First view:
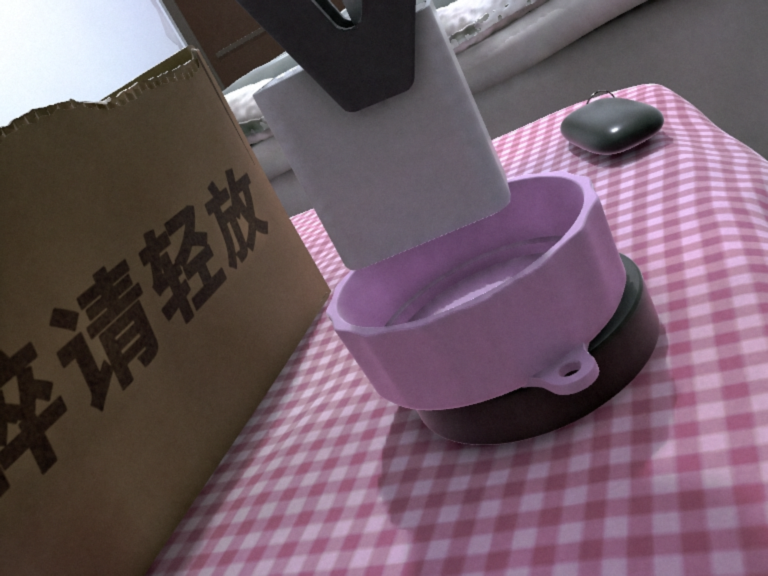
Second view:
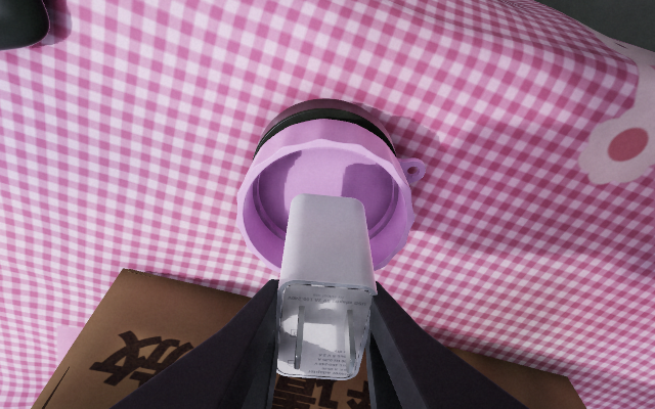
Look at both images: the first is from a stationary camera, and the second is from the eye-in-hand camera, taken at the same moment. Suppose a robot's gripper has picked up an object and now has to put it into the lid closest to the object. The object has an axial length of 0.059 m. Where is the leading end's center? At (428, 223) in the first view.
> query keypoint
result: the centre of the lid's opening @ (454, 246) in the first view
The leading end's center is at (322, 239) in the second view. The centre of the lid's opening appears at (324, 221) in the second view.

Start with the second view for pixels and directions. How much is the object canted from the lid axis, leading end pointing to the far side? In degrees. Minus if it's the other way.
1.2
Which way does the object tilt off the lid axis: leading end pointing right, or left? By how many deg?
left, 0.4°
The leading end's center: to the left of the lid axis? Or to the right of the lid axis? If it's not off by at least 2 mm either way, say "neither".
neither
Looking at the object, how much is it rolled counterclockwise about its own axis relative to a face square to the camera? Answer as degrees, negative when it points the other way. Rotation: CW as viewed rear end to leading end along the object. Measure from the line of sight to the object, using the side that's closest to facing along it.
-5.7
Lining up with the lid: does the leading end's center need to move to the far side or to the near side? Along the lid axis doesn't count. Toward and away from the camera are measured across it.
near side
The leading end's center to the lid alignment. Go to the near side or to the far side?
near side
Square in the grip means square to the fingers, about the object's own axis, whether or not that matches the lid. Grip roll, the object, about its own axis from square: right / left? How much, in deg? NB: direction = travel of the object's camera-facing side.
right, 5.6°
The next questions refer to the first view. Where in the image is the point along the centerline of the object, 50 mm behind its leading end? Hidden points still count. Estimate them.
(329, 16)
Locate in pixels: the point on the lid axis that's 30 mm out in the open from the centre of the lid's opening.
(397, 132)
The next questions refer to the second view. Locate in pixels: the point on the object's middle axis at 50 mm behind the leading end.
(321, 354)
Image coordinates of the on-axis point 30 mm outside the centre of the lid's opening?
(323, 275)
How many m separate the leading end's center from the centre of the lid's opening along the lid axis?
0.008 m
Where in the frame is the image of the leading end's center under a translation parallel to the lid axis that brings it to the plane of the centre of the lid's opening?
(323, 227)
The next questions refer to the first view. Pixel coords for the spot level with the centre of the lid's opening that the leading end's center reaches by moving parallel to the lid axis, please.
(442, 251)
